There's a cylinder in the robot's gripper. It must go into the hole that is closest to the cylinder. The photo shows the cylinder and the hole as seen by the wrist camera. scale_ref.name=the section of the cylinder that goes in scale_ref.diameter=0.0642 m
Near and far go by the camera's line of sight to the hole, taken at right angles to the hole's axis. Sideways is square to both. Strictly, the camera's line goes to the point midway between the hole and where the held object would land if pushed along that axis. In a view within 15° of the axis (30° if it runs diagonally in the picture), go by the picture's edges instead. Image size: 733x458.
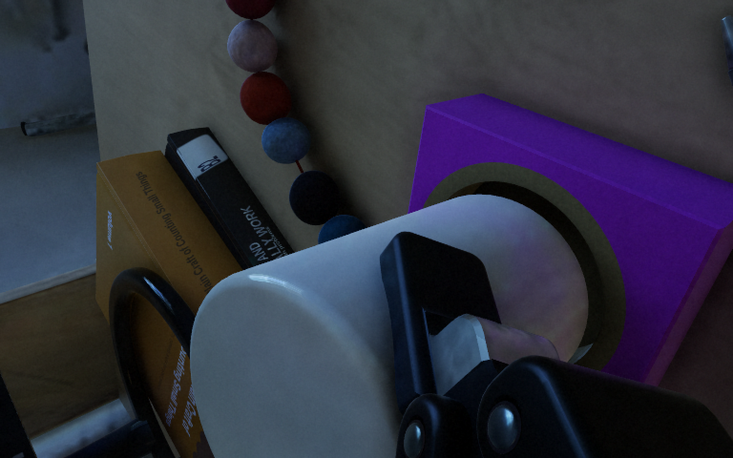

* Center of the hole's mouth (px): (504, 279)
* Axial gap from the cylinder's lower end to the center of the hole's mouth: 8 mm
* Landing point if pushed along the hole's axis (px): (504, 279)

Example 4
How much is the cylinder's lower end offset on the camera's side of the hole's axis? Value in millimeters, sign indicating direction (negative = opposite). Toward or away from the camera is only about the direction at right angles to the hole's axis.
0

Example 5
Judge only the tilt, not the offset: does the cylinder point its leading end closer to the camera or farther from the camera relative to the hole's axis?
Farther
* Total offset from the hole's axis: 0 mm
